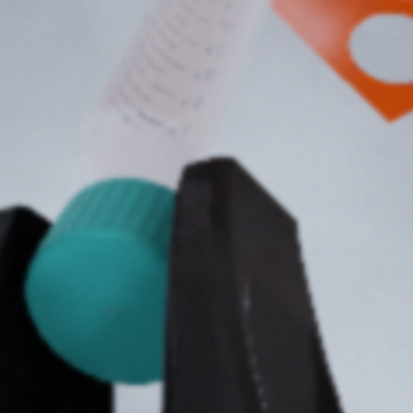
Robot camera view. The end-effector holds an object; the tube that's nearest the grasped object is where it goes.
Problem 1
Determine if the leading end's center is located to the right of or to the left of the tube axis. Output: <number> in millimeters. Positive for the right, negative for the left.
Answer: +5.1
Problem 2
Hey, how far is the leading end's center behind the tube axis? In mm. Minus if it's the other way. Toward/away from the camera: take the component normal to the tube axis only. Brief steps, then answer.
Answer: Leading end at [141, 253], tube at [139, 155]
Gap along the axis ≈ 7.6 mm
Pushed straight on, it lands at [161, 207]
Its miss has a component of 38.0 px away from the viewer
Scale that way ≈ 5.44 px/mm
Offset = 38.0 / 5.44 = 7.0 mm
Answer: +7.0
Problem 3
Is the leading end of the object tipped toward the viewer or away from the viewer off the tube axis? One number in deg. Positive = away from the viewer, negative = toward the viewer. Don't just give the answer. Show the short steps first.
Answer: Leading end at [141, 253]
10 mm back along its center line: [113, 309]
If it were straight, that would be at [112, 322]
The difference has a component of 10.1 px toward the viewer
At about 5.3 px/mm, that's 10.1 / 5.3 = 1.9 mm
Its back end leans asin(1.9 / 10) = 11° that way, so its leading end points away from the viewer
Answer: +11
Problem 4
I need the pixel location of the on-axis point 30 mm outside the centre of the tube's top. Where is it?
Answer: [38, 367]
